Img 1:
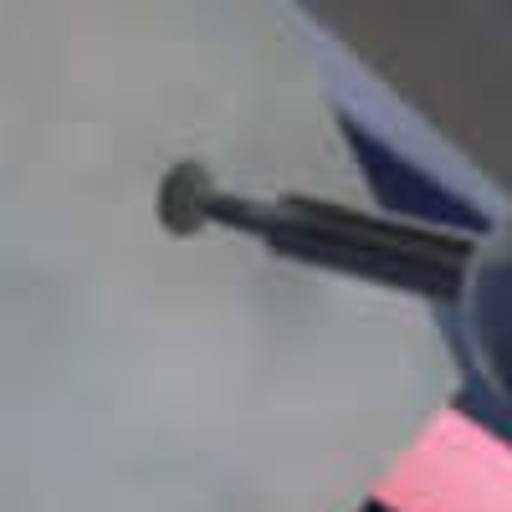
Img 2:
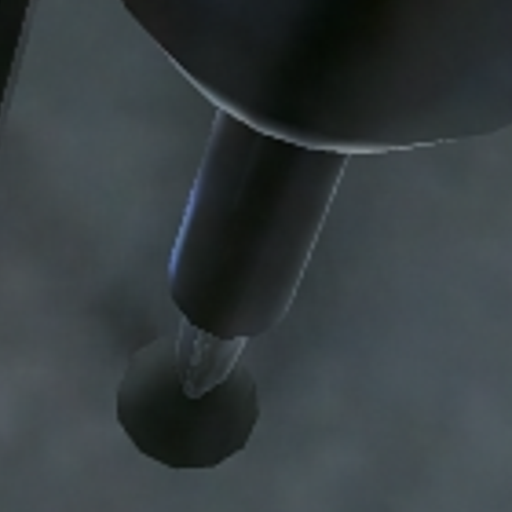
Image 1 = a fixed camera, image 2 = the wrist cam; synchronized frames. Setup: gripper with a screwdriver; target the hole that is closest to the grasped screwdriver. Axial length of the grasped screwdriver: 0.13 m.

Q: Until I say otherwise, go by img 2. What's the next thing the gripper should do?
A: It's lined up and straight, so slide it straight in.
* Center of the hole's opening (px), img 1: (187, 198)
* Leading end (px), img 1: (196, 201)
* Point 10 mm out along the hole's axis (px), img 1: (278, 220)
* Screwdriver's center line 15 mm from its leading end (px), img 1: (340, 239)
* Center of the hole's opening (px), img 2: (187, 400)
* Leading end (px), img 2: (193, 389)
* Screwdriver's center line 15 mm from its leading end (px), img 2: (252, 220)
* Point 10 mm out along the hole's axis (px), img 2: (227, 298)
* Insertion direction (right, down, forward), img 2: [-0.22, 0.54, 0.81]
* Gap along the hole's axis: 1.1 mm
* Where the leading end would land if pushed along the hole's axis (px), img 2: (189, 399)
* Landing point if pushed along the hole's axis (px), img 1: (187, 199)
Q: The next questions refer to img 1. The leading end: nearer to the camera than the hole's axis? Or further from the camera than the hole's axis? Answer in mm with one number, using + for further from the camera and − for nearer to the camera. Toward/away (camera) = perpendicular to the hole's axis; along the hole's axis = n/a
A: 0.0
